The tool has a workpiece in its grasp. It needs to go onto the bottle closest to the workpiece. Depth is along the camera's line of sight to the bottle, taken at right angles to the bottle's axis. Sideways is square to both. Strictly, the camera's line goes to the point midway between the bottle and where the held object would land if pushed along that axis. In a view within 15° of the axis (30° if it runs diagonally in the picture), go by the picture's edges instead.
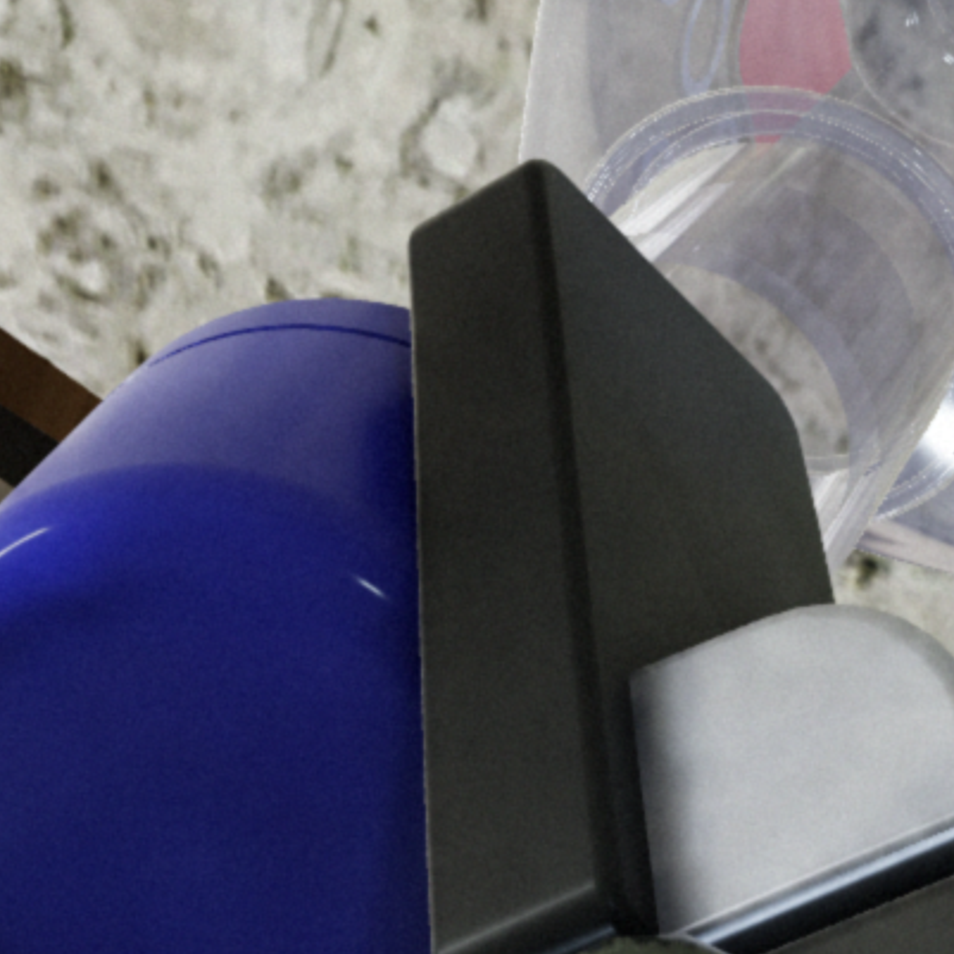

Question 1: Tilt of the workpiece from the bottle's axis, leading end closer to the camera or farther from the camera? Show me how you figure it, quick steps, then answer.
If it were straight, the workpiece would be seen about 39° from end-on
It's seen about 32° from end-on
Its tail end leans 39 - 32 = 7° closer to the camera, so its leading end points farther from the camera
Answer: farther

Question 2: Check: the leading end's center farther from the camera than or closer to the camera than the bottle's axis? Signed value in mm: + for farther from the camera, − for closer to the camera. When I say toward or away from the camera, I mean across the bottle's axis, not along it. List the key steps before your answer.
Leading end at (361, 601), bottle at (675, 431)
Gap along the axis ≈ 32.6 mm
Pushed straight on, it lands at (605, 361)
Its miss has a component of 3.0 px closer to the camera
Scale that way ≈ 14.14 px/mm
Offset = 3.0 / 14.14 = 0.2 mm
Answer: -0.2

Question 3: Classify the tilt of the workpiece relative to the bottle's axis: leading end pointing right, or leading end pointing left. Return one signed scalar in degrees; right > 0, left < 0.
-7
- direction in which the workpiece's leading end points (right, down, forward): [0.25, -0.28, 0.93]
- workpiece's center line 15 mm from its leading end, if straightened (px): (199, 760)
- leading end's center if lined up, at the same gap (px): (449, 691)
